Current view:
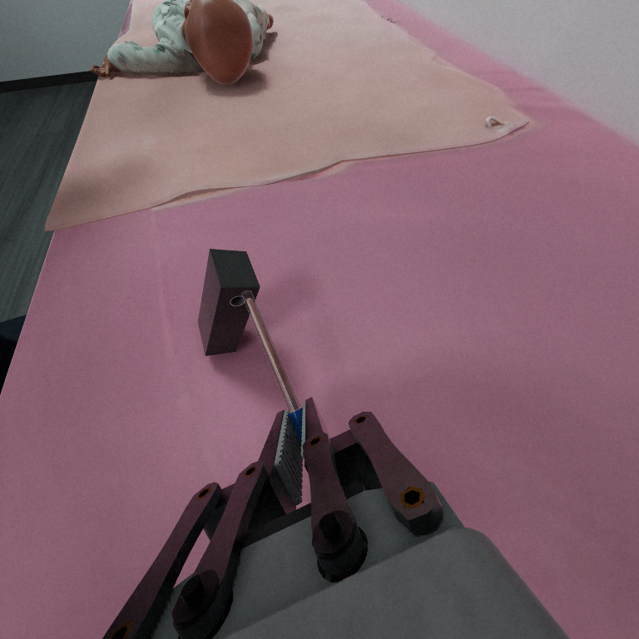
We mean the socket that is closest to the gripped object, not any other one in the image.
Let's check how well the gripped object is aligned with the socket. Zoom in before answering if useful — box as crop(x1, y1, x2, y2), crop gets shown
crop(180, 240, 280, 340)
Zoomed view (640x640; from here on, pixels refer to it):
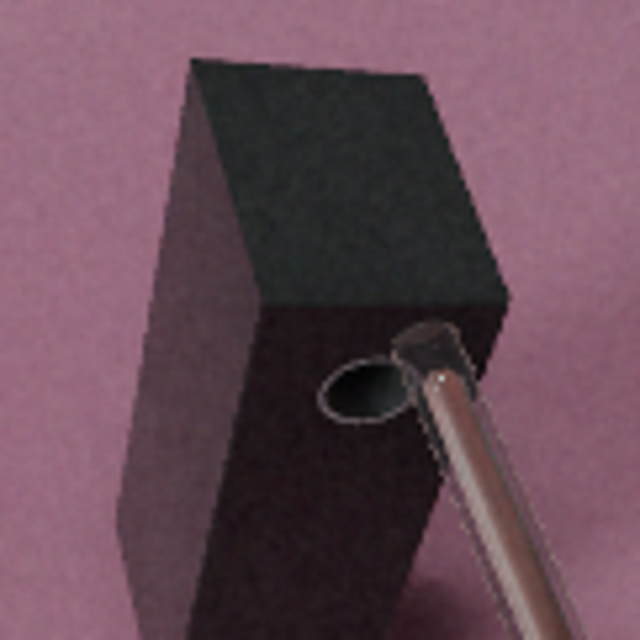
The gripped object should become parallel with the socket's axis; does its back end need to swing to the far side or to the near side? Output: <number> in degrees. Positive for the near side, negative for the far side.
+17
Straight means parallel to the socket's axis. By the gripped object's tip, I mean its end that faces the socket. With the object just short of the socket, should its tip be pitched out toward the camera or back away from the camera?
Back away from the camera
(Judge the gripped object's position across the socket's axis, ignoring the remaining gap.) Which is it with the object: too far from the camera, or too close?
Too close to the camera, 10.0 mm.
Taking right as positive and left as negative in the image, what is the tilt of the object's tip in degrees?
-4°
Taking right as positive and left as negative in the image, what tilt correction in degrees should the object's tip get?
4°
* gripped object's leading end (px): [421, 333]
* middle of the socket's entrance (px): [370, 391]
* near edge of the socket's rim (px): [360, 364]
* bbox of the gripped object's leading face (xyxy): [390, 316, 452, 348]
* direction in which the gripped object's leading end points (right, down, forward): [-0.42, -0.89, 0.18]
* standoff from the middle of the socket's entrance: 2.3 mm
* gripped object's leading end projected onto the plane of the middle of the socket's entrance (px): [415, 317]
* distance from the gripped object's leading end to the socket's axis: 12.2 mm
